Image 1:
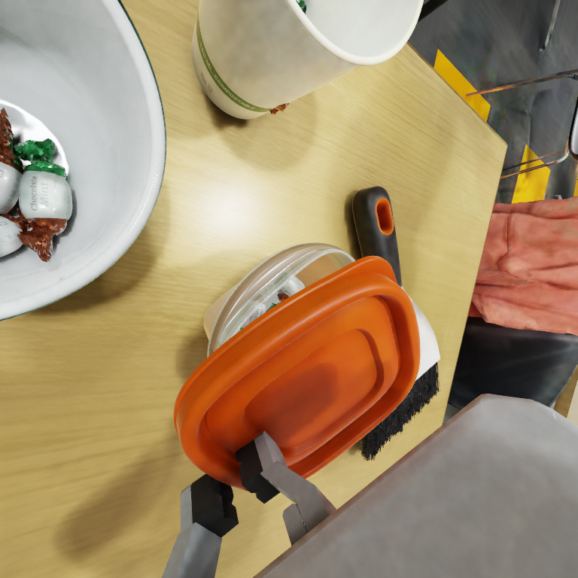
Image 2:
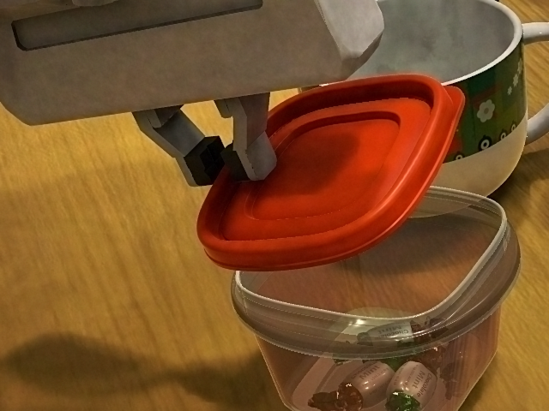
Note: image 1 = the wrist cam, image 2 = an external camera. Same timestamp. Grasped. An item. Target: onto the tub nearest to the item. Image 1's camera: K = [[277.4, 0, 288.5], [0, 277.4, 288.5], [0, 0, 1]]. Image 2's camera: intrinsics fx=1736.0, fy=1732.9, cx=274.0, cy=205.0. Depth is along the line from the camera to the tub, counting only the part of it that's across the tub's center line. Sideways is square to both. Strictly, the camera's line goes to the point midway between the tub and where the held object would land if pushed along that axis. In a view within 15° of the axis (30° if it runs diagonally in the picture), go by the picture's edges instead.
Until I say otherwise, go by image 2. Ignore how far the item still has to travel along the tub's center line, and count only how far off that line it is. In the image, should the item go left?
No
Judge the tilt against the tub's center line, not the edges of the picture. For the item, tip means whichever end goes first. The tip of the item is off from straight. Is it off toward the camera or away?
away
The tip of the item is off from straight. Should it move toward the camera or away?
toward
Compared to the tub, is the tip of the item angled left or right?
Right.
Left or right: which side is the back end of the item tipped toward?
Left
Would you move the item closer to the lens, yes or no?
Yes
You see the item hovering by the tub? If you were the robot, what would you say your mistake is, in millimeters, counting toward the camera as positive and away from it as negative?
-21.5 mm
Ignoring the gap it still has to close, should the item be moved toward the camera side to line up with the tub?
Yes
